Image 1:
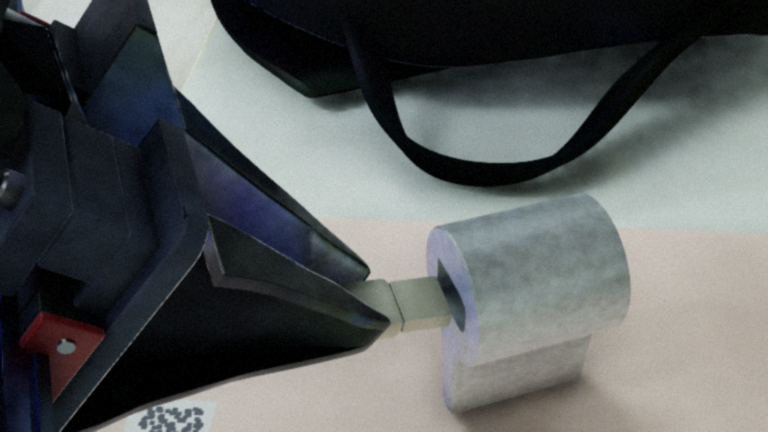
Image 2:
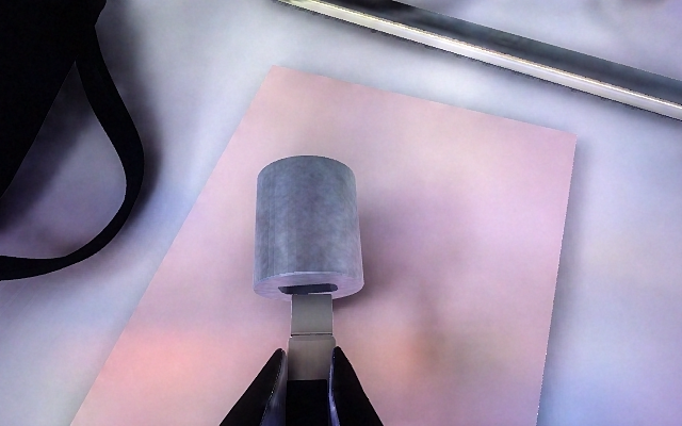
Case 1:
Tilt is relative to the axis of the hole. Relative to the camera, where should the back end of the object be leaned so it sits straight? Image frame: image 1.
Away from the camera
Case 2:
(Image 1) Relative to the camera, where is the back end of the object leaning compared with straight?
Toward the camera
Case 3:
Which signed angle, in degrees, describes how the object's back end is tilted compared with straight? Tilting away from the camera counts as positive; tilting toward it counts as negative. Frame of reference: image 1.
-6°
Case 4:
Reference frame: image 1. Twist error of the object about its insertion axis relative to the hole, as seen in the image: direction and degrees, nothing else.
clockwise 8°
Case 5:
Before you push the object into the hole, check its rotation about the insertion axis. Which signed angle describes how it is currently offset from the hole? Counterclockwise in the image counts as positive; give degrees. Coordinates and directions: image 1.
-8°
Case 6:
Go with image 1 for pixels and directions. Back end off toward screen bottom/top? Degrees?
Toward screen top, 6°
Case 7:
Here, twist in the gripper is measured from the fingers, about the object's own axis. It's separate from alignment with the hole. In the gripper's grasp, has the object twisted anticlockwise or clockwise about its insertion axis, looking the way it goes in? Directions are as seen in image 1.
Clockwise
